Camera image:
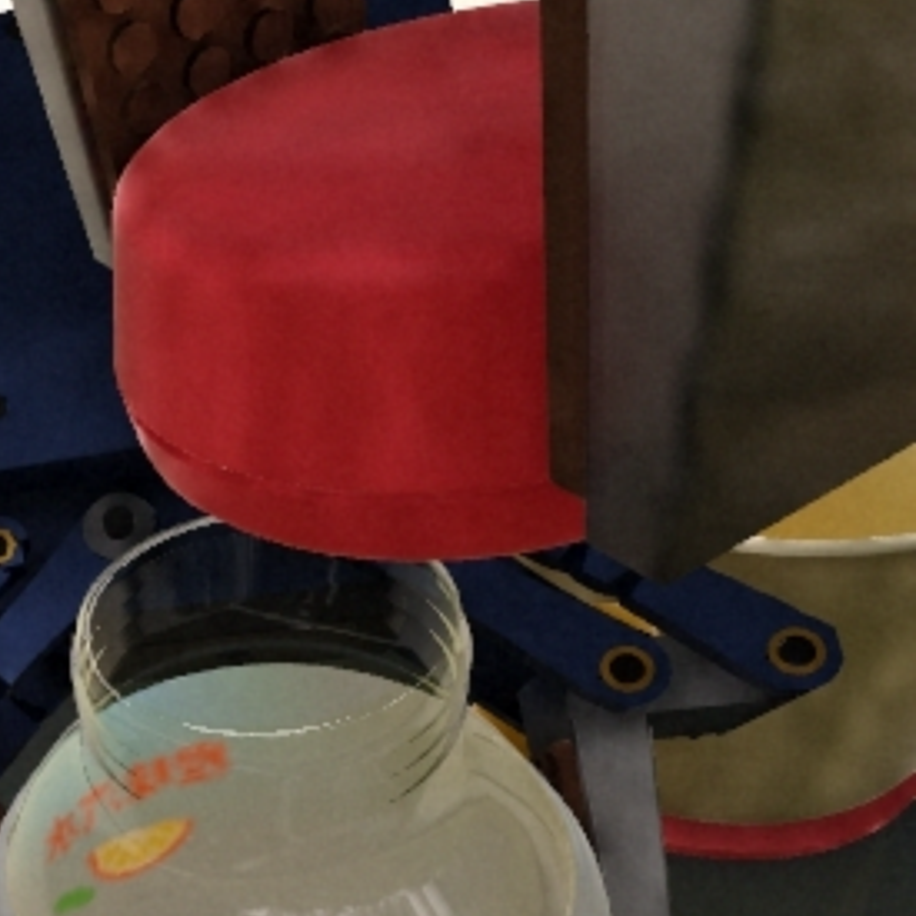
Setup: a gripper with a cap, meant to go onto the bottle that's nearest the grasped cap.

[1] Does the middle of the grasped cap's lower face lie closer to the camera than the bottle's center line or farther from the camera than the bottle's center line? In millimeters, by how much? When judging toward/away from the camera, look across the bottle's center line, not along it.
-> Closer, 3.3 mm
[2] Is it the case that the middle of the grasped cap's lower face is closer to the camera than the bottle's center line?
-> Yes
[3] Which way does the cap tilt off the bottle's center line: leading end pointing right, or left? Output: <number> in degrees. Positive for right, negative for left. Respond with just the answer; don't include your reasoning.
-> 1
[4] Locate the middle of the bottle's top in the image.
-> (259, 611)
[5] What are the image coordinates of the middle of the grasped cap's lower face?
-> (435, 395)
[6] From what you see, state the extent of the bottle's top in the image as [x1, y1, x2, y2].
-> [76, 507, 460, 738]
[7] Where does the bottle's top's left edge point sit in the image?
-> (76, 614)
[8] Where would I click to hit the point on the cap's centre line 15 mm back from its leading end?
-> (445, 163)
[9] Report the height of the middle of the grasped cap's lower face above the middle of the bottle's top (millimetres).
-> 20.5 mm
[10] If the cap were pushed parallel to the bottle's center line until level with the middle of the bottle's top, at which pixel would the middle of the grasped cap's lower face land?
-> (417, 635)
